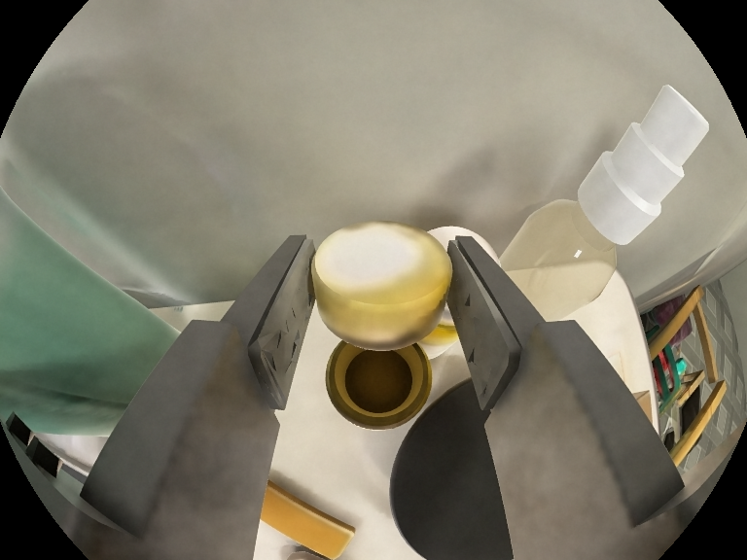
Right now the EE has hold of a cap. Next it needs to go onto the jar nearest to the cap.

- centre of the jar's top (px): [378, 373]
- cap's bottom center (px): [381, 299]
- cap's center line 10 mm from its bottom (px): [381, 269]
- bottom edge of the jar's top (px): [379, 422]
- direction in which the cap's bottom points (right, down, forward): [0.00, 0.73, 0.68]
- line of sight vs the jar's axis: 6 degrees
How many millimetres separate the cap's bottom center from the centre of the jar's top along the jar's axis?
Hard to tell from nearly end-on: probably 2 to 13 mm. A side view would help.
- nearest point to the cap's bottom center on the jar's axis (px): [379, 369]
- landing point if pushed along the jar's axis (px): [380, 310]
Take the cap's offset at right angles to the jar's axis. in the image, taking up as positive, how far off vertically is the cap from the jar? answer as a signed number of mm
+18 mm
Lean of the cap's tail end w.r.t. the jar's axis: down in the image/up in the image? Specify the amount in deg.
up, 22 degrees
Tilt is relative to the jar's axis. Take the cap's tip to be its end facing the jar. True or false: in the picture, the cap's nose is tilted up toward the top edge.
False
